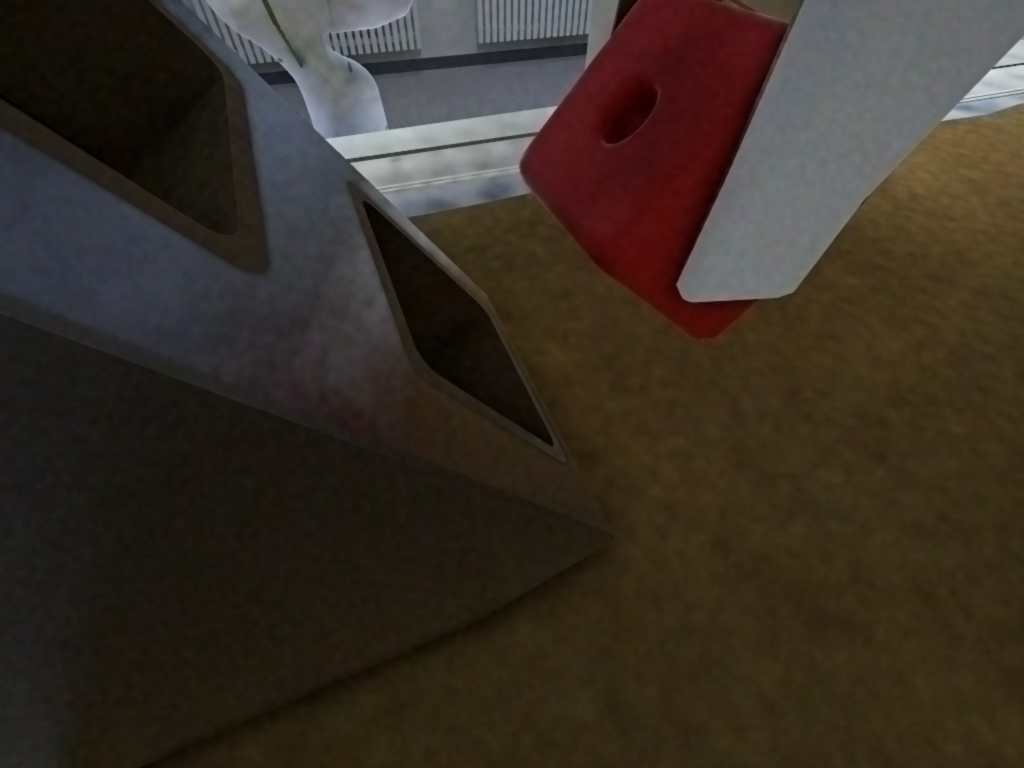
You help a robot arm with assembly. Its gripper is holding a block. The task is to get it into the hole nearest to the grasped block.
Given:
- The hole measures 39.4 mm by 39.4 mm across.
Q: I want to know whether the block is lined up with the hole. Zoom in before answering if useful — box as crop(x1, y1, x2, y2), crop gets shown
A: crop(250, 0, 860, 610)
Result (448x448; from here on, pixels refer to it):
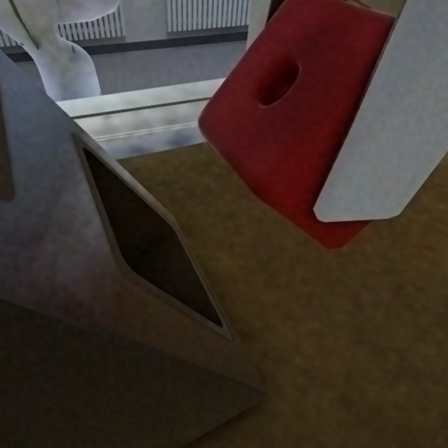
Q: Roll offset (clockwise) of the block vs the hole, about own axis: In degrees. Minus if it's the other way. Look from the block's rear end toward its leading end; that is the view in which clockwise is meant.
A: +5
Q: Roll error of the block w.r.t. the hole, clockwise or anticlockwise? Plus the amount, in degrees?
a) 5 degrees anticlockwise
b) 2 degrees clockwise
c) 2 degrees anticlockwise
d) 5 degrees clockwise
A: d
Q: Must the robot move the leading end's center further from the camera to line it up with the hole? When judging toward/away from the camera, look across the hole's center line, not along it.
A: no
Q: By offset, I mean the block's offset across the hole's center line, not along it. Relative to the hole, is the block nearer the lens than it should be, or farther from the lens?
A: Farther
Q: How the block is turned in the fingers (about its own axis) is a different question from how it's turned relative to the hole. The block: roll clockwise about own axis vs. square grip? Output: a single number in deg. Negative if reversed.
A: -3
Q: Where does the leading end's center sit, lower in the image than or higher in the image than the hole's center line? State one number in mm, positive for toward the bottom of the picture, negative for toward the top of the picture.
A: +5.5
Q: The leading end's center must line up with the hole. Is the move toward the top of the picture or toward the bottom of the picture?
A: up
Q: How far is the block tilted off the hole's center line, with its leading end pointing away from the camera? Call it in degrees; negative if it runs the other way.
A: +8
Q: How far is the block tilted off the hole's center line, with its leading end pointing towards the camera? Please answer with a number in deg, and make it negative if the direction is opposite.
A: -8
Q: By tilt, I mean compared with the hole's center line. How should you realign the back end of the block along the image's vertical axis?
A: Tilt it down
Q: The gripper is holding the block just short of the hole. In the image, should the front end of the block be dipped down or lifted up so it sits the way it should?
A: up
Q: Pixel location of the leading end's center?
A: (262, 191)
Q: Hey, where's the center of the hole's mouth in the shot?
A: (156, 241)
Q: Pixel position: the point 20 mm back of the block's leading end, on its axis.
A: (328, 118)
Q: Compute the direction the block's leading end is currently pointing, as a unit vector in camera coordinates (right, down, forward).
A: [-0.63, 0.68, 0.37]
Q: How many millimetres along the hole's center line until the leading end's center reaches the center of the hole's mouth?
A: 26.4 mm
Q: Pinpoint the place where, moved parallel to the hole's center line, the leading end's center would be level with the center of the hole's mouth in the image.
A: (173, 257)
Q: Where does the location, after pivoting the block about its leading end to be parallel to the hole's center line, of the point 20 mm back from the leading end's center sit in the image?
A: (338, 134)
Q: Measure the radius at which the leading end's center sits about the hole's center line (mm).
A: 6.9
